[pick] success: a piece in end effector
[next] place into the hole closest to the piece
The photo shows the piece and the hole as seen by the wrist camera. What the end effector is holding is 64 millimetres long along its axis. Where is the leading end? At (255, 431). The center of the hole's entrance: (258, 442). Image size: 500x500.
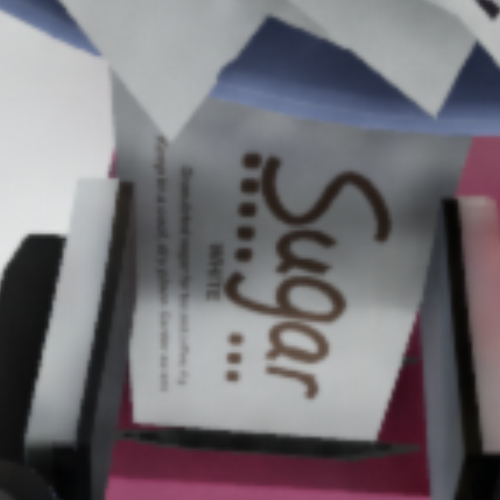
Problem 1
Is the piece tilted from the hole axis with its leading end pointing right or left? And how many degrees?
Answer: Left, 1°
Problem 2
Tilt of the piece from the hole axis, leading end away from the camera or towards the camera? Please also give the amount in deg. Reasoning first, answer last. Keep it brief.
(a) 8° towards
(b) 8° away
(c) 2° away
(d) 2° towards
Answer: If it were straight, the piece would be seen about 28° from end-on
It's seen about 36° from end-on
Its rear end leans 36 - 28 = 8° away from the camera, so its leading end points towards the camera
So: a
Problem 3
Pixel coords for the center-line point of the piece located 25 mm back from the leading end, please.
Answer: (272, 307)
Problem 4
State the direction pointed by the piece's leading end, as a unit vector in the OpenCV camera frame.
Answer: [-0.15, 0.83, 0.54]
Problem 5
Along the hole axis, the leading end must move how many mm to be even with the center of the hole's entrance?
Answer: 2.4 mm
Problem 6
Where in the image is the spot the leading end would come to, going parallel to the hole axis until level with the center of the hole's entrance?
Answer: (254, 440)
